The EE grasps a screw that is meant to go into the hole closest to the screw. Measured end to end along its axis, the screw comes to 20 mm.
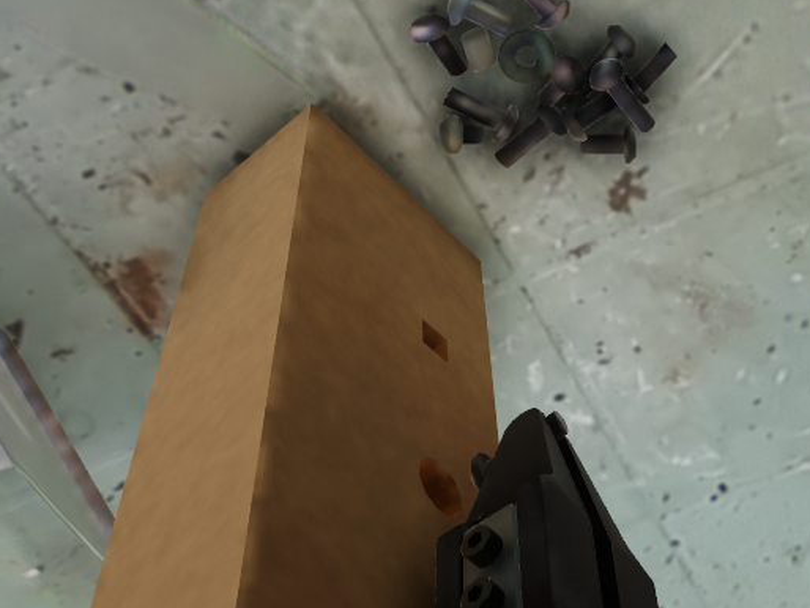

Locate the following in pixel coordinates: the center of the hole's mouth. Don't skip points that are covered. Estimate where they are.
[440, 486]
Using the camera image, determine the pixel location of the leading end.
[480, 482]
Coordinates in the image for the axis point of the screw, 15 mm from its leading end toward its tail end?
[544, 441]
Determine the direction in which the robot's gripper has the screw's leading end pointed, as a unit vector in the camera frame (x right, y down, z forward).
[-0.78, 0.53, 0.33]
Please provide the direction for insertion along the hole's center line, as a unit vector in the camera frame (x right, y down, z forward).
[-0.77, 0.54, 0.33]
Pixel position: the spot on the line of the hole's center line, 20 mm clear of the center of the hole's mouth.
[526, 430]
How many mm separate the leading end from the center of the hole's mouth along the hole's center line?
5.1 mm
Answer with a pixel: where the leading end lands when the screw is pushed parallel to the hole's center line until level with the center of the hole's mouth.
[459, 496]
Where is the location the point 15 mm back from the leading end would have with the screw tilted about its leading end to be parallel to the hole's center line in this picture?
[544, 440]
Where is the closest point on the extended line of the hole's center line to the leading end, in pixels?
[462, 472]
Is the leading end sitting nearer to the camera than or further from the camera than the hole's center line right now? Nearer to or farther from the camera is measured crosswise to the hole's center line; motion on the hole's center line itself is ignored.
Further
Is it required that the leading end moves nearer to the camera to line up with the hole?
Yes
